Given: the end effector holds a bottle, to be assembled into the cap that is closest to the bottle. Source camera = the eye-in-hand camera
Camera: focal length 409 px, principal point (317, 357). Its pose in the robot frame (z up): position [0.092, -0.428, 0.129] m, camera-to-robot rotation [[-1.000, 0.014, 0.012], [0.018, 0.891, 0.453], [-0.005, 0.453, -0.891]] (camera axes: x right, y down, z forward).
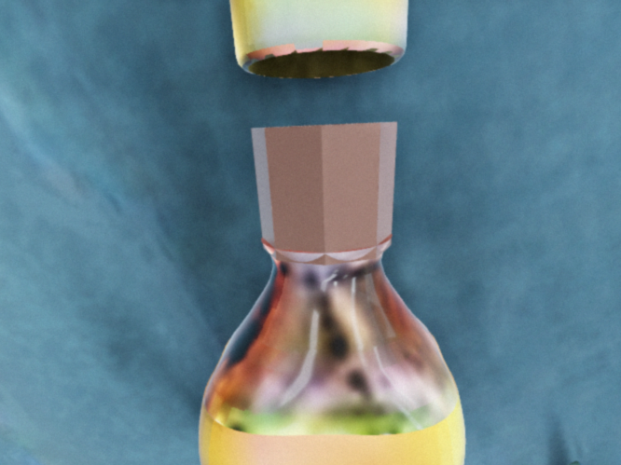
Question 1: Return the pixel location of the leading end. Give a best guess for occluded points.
(323, 124)
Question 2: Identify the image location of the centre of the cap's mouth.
(320, 65)
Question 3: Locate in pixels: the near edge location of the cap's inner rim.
(320, 50)
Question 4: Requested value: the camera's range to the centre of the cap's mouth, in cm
10.0 cm
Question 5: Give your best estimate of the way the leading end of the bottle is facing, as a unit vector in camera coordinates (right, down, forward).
[-0.04, -0.87, -0.50]
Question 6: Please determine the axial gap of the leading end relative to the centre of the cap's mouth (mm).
10.7 mm
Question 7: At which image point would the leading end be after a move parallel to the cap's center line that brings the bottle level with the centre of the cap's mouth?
(321, 56)
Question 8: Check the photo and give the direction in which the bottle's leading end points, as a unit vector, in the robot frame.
[0.02, -1.00, 0.05]
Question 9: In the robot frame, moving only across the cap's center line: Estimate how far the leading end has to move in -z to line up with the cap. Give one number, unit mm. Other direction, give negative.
9.6
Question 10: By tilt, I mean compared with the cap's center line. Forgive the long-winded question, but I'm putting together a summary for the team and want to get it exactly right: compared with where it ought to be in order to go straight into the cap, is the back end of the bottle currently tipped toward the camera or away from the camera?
Away
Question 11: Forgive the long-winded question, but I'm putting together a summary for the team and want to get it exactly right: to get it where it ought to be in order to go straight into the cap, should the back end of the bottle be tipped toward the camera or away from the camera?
Toward
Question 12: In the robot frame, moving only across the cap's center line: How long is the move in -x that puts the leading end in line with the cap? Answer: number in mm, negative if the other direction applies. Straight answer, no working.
0.0
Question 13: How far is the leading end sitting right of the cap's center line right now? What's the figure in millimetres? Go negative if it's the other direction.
0.1
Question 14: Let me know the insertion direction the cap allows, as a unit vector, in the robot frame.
[0.03, -1.00, 0.00]
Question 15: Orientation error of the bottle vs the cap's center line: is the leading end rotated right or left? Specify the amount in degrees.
Right, 1°
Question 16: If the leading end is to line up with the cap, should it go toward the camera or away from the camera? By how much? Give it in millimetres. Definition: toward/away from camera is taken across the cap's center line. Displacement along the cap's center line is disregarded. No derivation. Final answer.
Away, 9.6 mm
